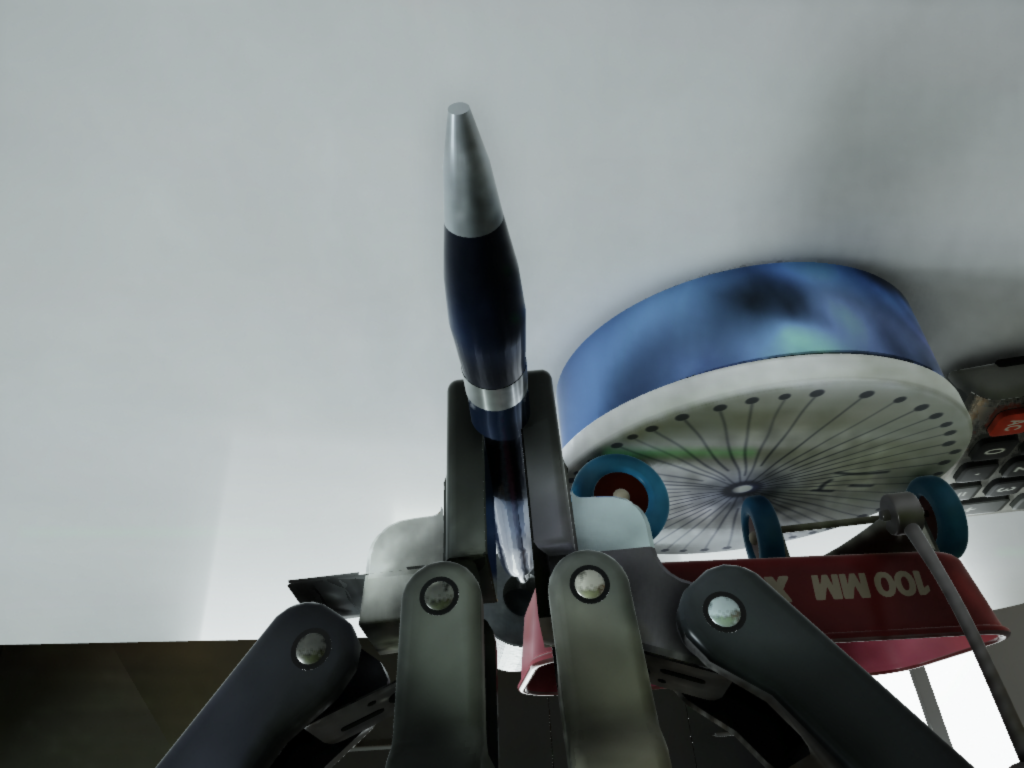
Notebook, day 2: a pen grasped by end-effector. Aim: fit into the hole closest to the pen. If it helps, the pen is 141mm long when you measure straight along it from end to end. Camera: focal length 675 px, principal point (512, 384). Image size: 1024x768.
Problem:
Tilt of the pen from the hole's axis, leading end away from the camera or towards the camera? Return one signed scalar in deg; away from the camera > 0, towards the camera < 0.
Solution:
-1

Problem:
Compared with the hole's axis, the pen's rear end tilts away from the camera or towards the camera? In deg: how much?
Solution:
away, 1 deg

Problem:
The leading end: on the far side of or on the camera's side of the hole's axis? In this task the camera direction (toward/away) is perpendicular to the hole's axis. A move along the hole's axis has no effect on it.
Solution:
far side

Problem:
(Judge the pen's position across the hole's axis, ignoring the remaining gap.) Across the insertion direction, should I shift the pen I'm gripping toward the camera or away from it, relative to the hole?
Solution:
I should shift it toward the camera.

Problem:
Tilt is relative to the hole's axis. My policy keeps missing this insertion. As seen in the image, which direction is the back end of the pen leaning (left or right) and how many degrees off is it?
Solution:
Left, 9 degrees

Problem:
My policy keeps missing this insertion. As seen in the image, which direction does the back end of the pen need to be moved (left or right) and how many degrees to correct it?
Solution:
Right, 9 degrees
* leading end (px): (523, 576)
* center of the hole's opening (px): (523, 594)
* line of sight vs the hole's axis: 16 deg
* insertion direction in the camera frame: [-0.08, 0.54, 0.84]
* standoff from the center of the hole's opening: 6.3 mm
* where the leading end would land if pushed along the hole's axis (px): (520, 583)
